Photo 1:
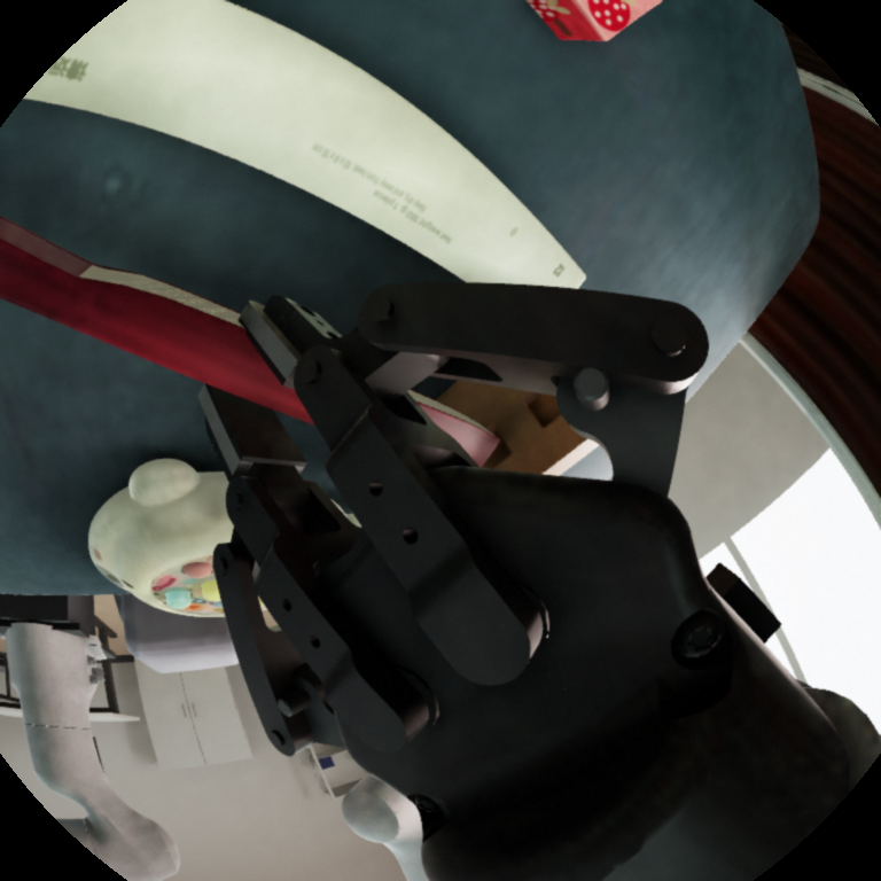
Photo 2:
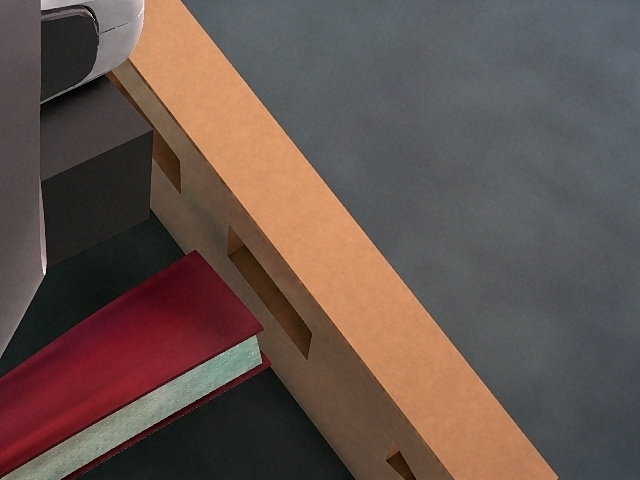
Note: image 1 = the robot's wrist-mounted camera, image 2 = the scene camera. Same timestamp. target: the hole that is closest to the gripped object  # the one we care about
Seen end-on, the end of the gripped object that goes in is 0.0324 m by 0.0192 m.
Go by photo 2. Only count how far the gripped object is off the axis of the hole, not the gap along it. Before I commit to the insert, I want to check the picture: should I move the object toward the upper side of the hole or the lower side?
Move it toward the lower side in the picture.
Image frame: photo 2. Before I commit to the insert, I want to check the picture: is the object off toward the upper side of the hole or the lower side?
It's off toward the upper side in the picture.
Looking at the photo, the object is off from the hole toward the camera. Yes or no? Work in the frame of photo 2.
Yes
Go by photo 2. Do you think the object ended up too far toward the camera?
Yes
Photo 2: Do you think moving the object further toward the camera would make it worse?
Yes
